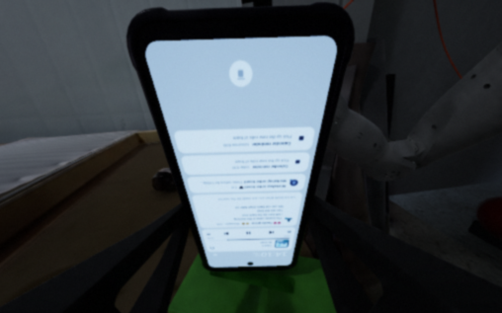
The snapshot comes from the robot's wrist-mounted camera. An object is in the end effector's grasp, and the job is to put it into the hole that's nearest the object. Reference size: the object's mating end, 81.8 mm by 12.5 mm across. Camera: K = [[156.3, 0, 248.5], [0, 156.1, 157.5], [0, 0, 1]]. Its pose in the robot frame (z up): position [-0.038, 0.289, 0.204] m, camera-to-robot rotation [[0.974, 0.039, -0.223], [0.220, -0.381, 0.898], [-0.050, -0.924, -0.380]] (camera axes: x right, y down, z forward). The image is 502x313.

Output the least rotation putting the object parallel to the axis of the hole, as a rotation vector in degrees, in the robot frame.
[-8, -3, 0]
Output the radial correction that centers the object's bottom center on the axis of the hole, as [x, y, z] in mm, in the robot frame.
[-0.8, 1.5, 0.0]
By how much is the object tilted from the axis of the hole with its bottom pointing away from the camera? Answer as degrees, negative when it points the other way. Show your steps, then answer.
Bottom at [250, 265]
50 mm back along its center line: [248, 230]
If it were straight, that would be at [247, 223]
The difference has a component of 7.3 px toward the camera
At about 1.03 px/mm, that's 7.3 / 1.03 = 7.1 mm
Its top leans asin(7.1 / 50) = 8° that way, so its bottom points away from the camera
Final answer: 8
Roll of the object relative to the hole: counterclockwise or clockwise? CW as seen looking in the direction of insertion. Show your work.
Across its bottom, its midline runs from [213, 266] to [287, 264]
Matched to the hole, that would run from [215, 257] to [288, 273]
So it's rolled about 13° counterclockwise
Final answer: counterclockwise
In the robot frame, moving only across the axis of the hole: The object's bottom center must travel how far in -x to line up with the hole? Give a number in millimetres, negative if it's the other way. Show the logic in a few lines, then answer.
Move right ≈ -0.3 mm, along [0.96, 0.28, 0.00]
Move away from the camera ≈ 1.7 mm, along [-0.28, 0.96, 0.00]
x: -0.3 × 0.96 + 1.7 × -0.28 = -0.8 mm
Final answer: 0.8
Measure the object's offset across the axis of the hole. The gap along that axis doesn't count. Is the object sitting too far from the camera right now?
No
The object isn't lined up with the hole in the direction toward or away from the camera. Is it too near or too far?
Too near
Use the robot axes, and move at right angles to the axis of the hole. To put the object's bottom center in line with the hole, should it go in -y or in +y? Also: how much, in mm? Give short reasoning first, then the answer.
Move right ≈ -0.3 mm, along [0.96, 0.28, 0.00]
Move away from the camera ≈ 1.7 mm, along [-0.28, 0.96, 0.00]
y: -0.3 × 0.28 + 1.7 × 0.96 = 1.5 mm
Final answer: +y, 1.5 mm
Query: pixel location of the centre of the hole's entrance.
[250, 276]
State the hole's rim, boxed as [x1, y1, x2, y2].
[208, 261, 295, 294]
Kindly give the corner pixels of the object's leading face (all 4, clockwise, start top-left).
[214, 259], [286, 257], [289, 271], [212, 273]
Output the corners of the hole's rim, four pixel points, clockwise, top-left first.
[214, 261], [295, 278], [295, 294], [208, 274]
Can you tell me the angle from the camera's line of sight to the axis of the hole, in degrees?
31°
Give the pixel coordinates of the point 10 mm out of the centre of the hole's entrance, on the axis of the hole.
[250, 269]
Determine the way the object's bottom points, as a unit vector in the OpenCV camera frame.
[0.03, 0.86, 0.51]
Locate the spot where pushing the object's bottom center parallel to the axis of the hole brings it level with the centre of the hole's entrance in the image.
[251, 278]
